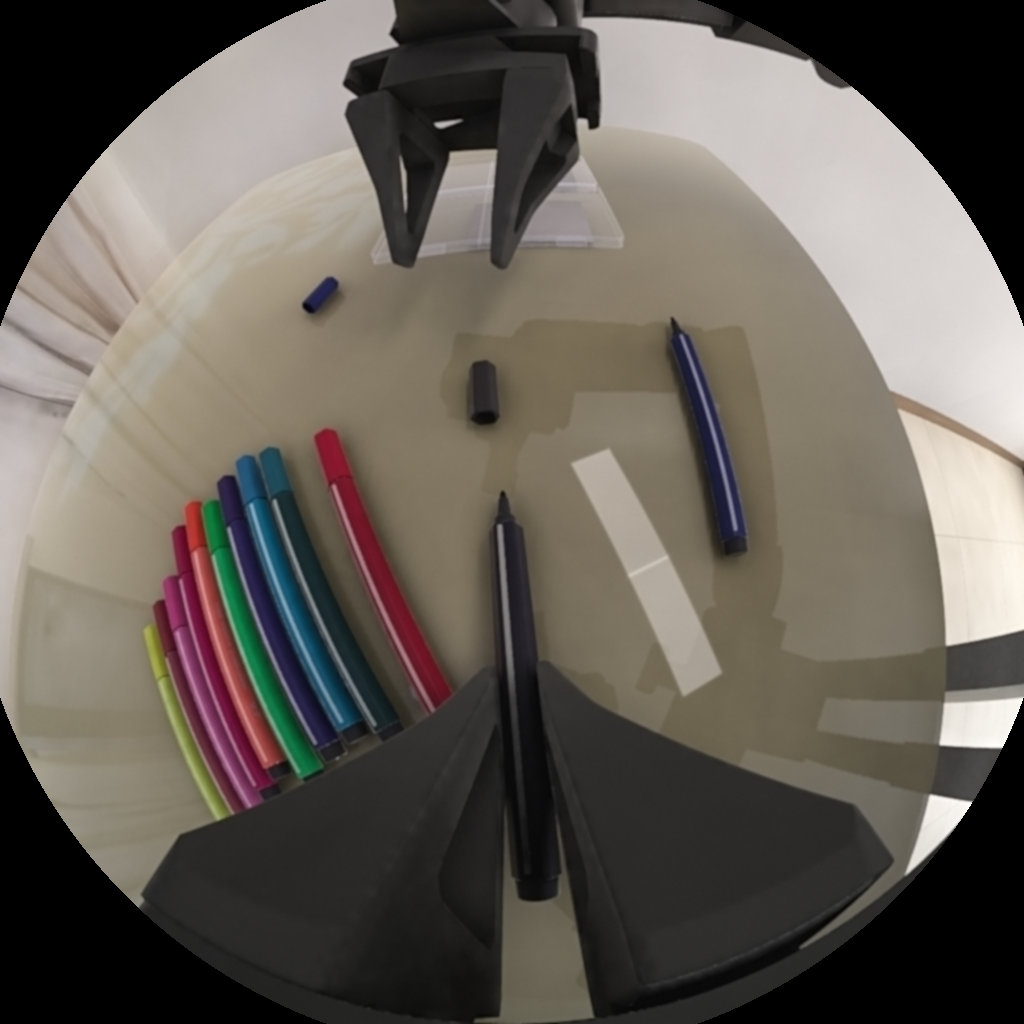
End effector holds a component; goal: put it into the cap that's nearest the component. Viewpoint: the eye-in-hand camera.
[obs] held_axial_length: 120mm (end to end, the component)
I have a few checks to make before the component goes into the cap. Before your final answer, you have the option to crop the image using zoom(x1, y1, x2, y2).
zoom(350, 350, 570, 570)
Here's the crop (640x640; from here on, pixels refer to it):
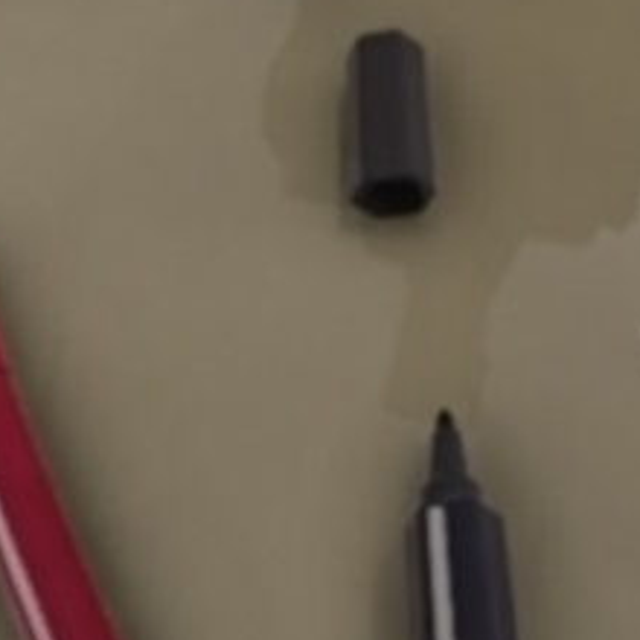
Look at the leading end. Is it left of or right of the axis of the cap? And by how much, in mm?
right, 4 mm
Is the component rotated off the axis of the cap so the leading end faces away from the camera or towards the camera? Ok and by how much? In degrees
away, 20 deg
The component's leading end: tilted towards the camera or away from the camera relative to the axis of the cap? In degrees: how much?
away, 20 deg
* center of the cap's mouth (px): (393, 197)
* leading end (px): (443, 408)
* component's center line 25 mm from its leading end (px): (458, 581)
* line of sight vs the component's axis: 46 deg
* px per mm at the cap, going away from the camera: 4.4
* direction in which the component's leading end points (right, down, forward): [-0.08, -0.75, 0.66]
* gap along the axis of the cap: 31 mm
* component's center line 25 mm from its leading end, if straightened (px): (461, 615)
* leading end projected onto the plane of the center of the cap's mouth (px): (425, 192)
